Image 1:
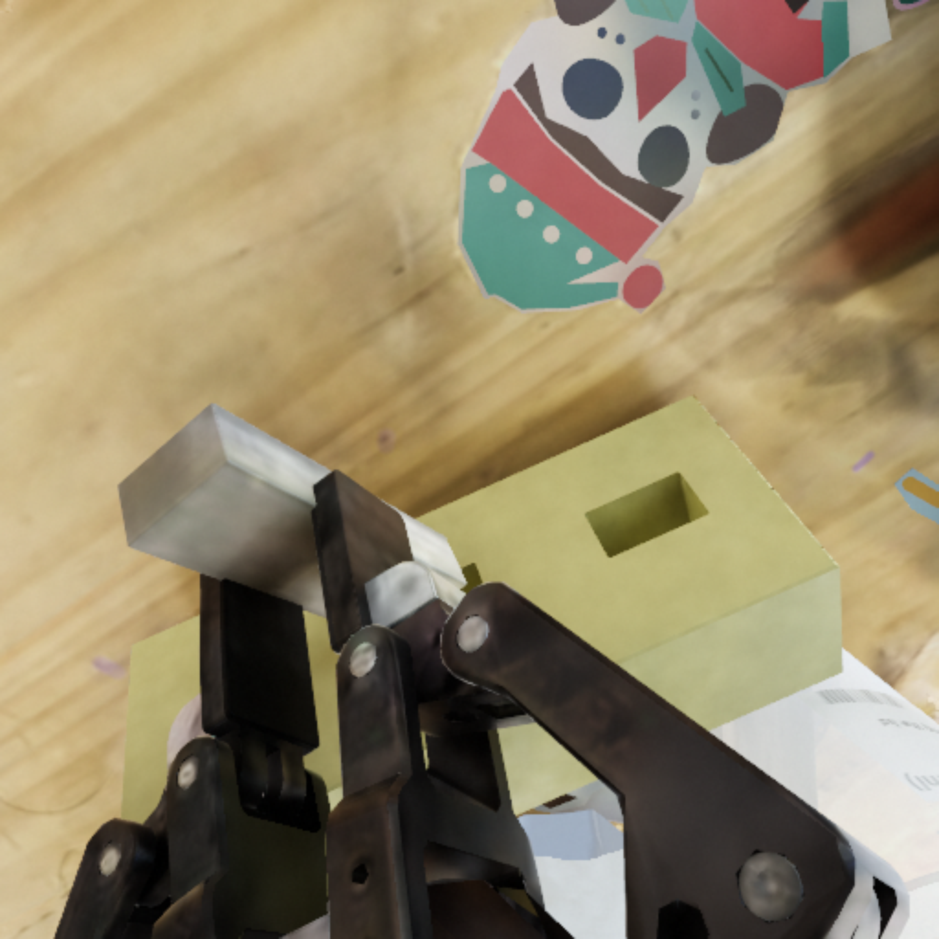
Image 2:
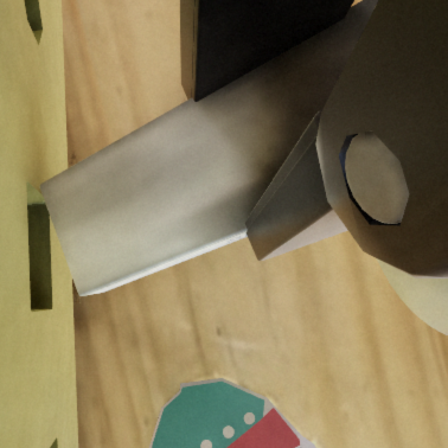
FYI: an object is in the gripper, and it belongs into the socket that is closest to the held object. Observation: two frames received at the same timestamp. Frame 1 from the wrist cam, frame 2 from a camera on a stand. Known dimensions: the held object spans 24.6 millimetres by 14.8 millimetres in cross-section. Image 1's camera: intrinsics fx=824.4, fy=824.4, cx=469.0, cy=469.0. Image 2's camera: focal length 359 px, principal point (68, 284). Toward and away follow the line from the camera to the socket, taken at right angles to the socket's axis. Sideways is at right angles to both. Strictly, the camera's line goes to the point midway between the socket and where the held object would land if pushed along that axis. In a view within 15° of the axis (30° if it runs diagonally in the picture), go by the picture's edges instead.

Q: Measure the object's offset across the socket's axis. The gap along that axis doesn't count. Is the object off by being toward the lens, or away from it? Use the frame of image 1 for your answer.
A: Away from the lens, 2 mm.

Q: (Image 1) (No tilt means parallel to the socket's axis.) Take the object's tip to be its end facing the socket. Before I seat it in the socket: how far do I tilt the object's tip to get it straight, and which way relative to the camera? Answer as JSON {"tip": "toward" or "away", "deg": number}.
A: {"tip": "toward", "deg": 10}

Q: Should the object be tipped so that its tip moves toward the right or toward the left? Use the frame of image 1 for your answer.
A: Its tip should move toward the left.

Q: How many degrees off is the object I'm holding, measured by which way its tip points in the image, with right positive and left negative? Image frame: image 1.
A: 20°

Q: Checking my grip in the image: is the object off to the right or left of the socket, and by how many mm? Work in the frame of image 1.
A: Left, 1 mm

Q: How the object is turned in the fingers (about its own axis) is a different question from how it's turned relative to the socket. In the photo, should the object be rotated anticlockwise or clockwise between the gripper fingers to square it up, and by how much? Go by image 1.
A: It should be rotated 4° clockwise between the fingers.

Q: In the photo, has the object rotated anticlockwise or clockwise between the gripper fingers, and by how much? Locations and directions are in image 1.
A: It has rotated 4° anticlockwise between the fingers.

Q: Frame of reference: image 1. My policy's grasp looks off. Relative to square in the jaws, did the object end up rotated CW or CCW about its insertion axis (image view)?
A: CCW
